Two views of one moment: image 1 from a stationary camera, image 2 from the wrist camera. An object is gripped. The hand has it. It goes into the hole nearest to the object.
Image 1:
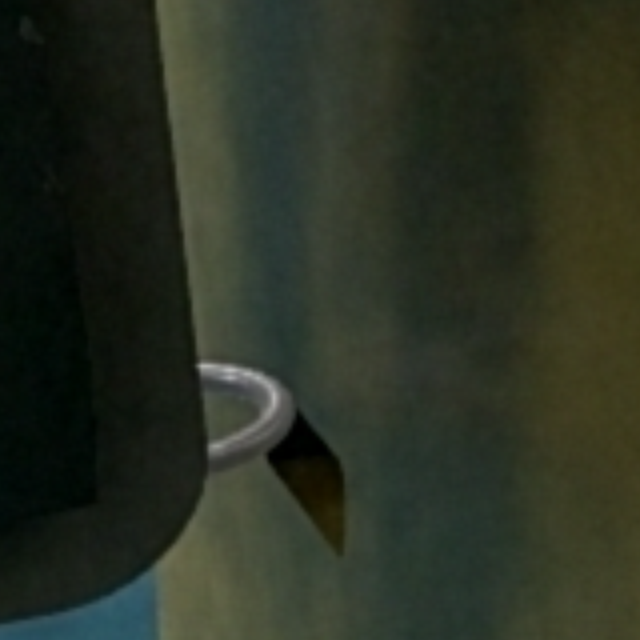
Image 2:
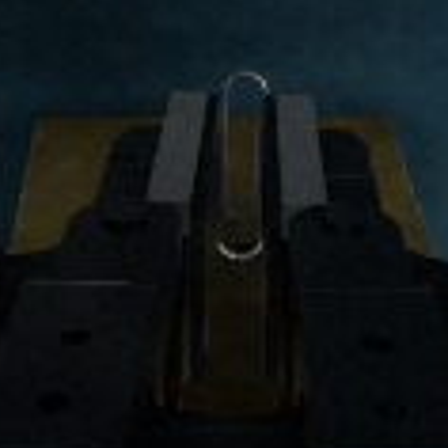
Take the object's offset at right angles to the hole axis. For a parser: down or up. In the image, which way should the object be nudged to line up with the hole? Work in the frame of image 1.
down

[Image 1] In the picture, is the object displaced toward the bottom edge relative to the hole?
No

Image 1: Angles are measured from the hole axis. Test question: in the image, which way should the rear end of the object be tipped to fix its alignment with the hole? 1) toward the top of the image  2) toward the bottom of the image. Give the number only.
1

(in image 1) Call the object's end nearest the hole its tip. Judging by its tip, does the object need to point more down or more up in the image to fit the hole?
down

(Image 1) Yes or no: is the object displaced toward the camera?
Yes

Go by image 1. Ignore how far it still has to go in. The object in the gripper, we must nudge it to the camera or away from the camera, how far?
Away from the camera, 6 mm.

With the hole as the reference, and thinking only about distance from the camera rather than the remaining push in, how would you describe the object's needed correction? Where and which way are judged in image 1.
Further from the camera
